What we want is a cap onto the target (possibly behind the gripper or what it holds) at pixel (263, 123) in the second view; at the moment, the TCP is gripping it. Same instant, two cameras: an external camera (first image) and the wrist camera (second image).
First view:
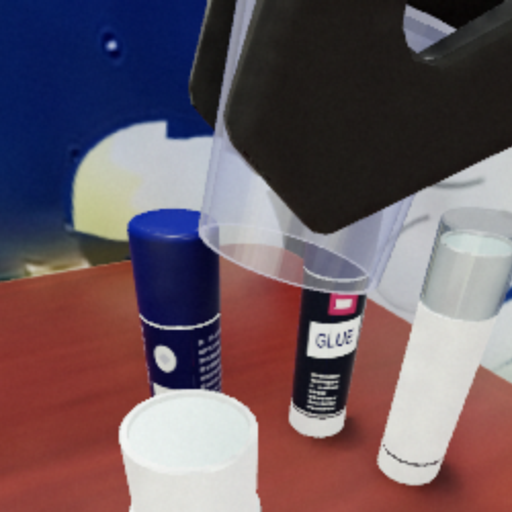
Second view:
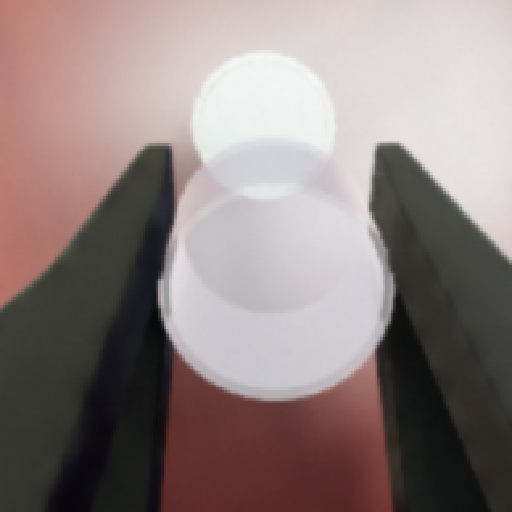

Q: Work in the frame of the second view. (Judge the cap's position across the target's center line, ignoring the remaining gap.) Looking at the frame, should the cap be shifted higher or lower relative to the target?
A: Higher
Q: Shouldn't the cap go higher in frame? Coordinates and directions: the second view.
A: Yes
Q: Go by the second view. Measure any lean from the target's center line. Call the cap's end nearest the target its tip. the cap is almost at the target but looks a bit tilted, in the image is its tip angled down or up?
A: its tip is angled up.
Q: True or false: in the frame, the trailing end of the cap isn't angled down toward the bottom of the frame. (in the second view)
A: False
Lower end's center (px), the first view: [289, 255]
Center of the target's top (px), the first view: [189, 426]
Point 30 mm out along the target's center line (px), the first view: [173, 226]
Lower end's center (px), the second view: [271, 231]
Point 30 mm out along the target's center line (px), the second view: [258, 111]
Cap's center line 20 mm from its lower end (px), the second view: [275, 282]
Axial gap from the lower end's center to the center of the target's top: 25.3 mm
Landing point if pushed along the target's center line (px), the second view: [273, 222]
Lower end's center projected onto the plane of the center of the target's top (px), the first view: [278, 411]
